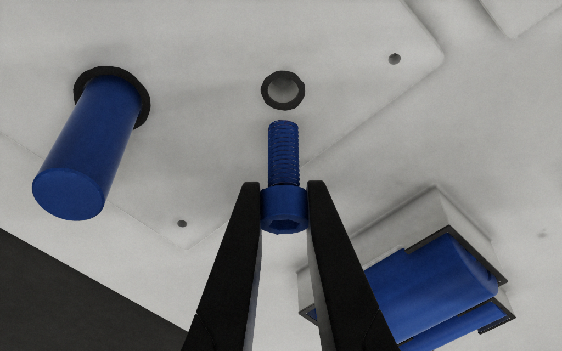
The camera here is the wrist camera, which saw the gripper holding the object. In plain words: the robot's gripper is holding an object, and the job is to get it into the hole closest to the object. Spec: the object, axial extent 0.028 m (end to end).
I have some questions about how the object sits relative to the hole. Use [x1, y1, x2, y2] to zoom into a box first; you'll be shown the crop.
[200, 30, 400, 230]
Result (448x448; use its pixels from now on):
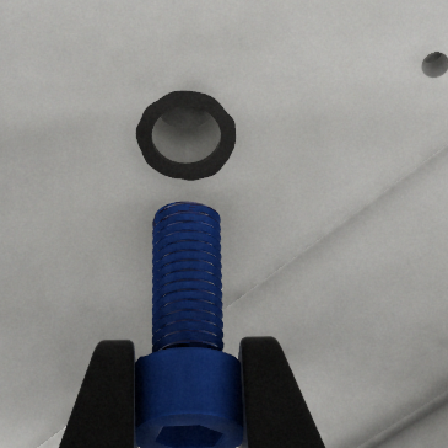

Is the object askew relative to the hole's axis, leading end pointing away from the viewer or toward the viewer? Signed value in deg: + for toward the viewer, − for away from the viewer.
23

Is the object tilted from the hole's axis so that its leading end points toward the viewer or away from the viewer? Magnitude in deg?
23° toward

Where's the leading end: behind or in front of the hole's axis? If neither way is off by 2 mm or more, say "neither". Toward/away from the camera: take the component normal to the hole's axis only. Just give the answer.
Behind

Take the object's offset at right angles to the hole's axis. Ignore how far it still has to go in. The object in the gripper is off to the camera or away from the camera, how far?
Away from the camera, 2.5 mm.
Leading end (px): (186, 217)
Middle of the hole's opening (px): (186, 136)
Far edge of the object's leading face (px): (187, 236)
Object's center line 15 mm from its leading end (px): (187, 329)
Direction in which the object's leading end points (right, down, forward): [-0.01, -0.88, 0.47]
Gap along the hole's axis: 14.8 mm
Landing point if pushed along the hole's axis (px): (184, 153)
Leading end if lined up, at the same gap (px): (187, 200)
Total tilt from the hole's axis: 23°
